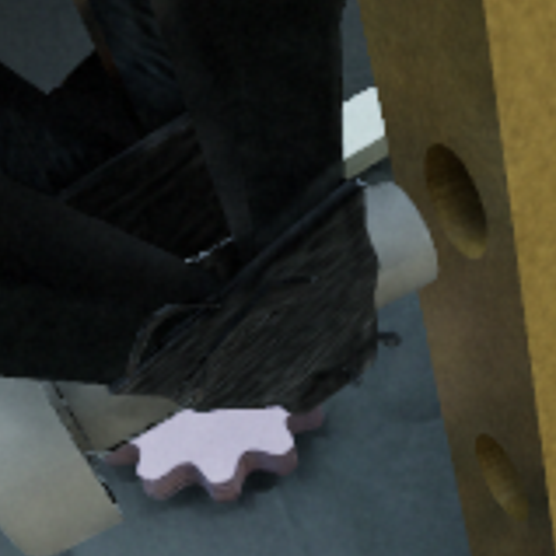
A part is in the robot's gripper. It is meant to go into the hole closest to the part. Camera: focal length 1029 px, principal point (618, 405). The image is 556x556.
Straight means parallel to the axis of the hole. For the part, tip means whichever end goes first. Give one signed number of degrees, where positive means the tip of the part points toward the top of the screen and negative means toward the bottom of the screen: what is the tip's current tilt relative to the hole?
3
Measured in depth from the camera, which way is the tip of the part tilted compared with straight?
Toward the camera
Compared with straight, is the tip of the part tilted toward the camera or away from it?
The tip is tilted 2° toward the camera.
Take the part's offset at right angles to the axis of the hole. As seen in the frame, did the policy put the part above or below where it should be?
Below
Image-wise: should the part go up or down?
Up
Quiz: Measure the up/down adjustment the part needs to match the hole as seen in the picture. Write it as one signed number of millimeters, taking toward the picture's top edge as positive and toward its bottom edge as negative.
+1.6 mm
